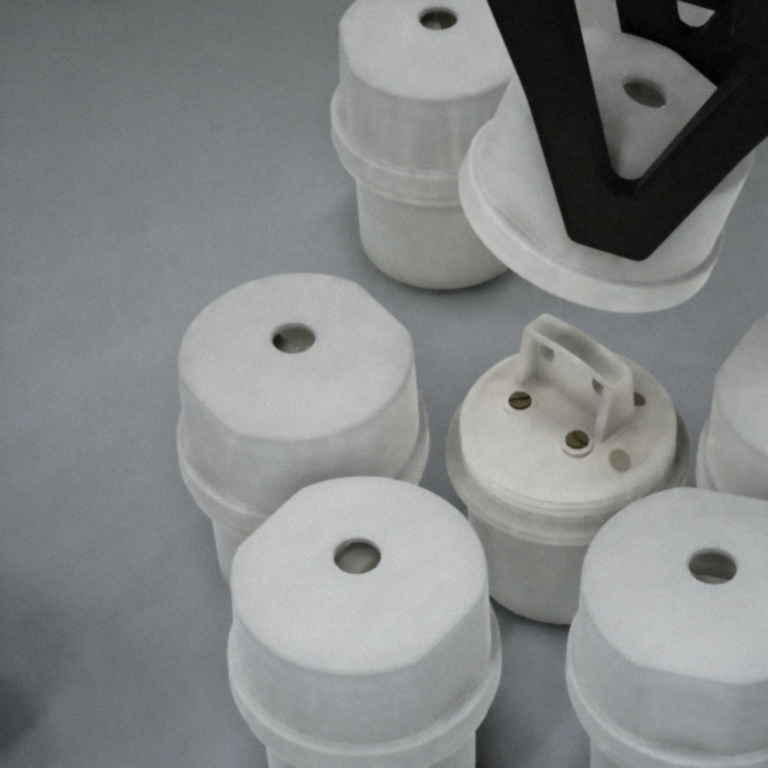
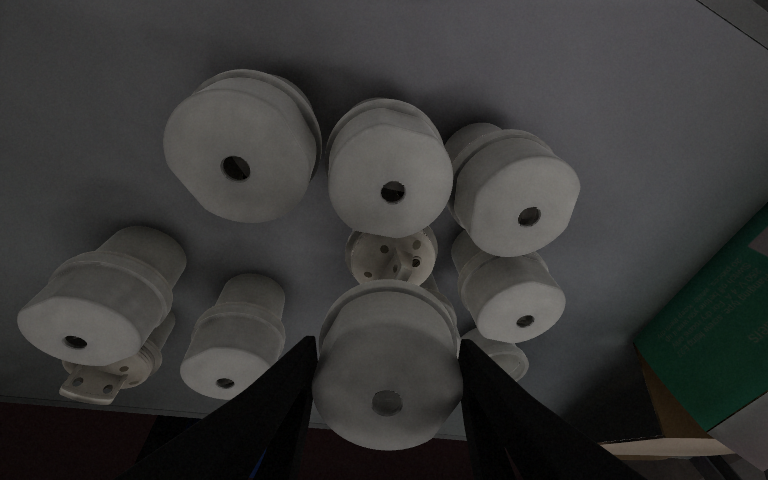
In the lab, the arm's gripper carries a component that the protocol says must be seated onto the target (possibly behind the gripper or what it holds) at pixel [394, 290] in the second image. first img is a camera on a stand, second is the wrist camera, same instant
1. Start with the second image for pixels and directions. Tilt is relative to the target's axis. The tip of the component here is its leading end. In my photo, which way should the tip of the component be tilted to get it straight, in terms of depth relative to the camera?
Toward the camera
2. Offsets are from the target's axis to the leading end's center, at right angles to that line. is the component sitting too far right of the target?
no
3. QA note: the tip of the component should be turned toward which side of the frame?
Left
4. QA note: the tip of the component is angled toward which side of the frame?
Right
